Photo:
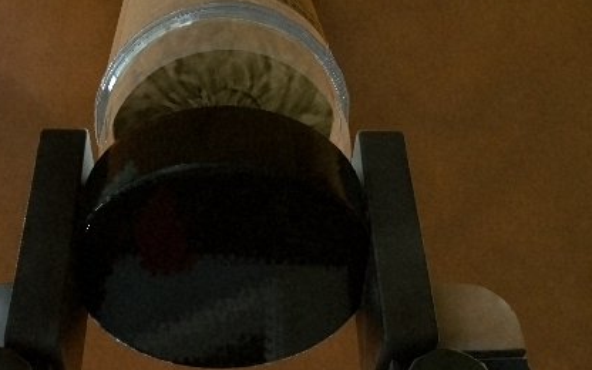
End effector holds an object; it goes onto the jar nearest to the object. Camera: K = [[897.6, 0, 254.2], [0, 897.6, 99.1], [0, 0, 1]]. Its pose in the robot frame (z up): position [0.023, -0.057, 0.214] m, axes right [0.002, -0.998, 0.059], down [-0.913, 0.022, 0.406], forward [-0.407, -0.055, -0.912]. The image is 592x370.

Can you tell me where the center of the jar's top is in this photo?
(225, 160)
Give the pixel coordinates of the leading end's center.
(223, 216)
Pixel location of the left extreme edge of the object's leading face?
(81, 222)
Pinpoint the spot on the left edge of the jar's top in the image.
(97, 168)
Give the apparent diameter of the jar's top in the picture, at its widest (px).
254 px
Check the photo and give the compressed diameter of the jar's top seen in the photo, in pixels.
221 px
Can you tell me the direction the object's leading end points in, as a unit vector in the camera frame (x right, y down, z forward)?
[-0.03, -0.60, 0.80]
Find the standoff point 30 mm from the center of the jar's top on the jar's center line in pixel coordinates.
(232, 270)
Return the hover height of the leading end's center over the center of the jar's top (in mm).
5.1 mm
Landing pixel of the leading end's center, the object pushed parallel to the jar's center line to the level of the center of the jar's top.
(222, 200)
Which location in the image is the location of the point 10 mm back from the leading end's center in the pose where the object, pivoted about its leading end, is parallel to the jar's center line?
(225, 252)
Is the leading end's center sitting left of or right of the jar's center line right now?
left
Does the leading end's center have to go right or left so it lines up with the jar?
right
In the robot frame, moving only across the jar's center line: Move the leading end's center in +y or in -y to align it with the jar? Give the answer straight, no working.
-y
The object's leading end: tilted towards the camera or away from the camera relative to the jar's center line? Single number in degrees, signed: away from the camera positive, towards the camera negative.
-13
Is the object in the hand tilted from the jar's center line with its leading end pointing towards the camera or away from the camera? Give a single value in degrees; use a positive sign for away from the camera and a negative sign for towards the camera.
-13
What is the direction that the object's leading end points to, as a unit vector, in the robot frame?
[0.22, -0.03, -0.97]
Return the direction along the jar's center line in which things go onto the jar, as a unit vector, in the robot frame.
[0.00, 0.00, -1.00]
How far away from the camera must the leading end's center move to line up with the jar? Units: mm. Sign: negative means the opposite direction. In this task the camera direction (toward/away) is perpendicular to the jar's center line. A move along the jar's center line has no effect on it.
-7.2
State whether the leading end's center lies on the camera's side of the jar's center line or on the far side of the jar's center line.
far side
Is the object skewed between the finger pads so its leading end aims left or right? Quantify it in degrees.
0°
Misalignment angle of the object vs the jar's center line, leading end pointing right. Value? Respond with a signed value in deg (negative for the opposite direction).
2
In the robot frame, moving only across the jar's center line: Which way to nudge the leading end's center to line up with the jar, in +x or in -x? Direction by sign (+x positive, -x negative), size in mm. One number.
7.2
